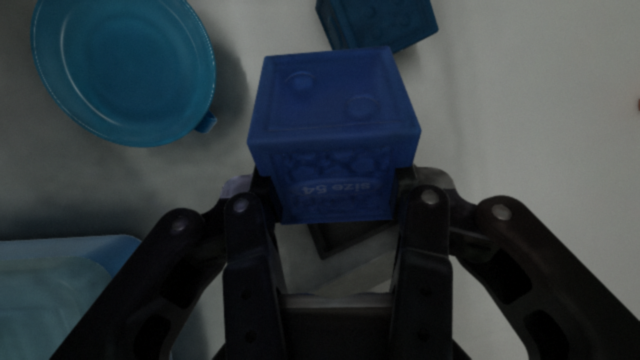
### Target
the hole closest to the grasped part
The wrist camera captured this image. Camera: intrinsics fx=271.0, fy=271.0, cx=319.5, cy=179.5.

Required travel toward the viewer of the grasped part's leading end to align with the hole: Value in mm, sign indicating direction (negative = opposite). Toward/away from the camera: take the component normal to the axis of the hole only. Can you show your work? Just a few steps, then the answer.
Leading end at (334, 177), hole at (351, 191)
Gap along the axis ≈ 18.1 mm
Pushed straight in, it lands at (343, 196)
Its miss has a component of 1.9 px toward the viewer
Scale that way ≈ 1.42 px/mm
Offset = 1.9 / 1.42 = 1.3 mm
=> -1.3
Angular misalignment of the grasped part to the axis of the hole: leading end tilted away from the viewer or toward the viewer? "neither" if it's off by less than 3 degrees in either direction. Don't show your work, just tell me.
Away
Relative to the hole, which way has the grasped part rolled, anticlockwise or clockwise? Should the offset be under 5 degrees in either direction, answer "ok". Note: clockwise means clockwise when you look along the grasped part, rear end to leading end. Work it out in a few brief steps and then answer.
Across its leading end, its midline runs from (283, 181) to (387, 174)
Matched to the hole, that would run from (285, 194) to (381, 161)
So it's rolled about 19° clockwise
=> Clockwise
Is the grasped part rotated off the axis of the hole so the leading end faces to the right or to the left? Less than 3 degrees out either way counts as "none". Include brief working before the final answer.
Leading end at (334, 177)
50 mm back along its center line: (329, 93)
If it were straight, that would be at (298, 98)
The difference has a component of 30.8 px to the right
At about 2.68 px/mm, that's 30.8 / 2.68 = 11.5 mm
Its rear end leans asin(11.5 / 50) = 13° that way, so its leading end points to the left
=> Left
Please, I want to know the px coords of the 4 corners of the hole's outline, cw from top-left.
(295, 181), (371, 142), (422, 205), (324, 254)
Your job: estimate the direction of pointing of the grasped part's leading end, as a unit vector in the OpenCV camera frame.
[0.08, 0.62, 0.78]
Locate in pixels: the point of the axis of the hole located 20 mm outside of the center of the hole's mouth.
(342, 169)
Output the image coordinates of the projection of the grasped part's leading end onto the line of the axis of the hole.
(343, 172)
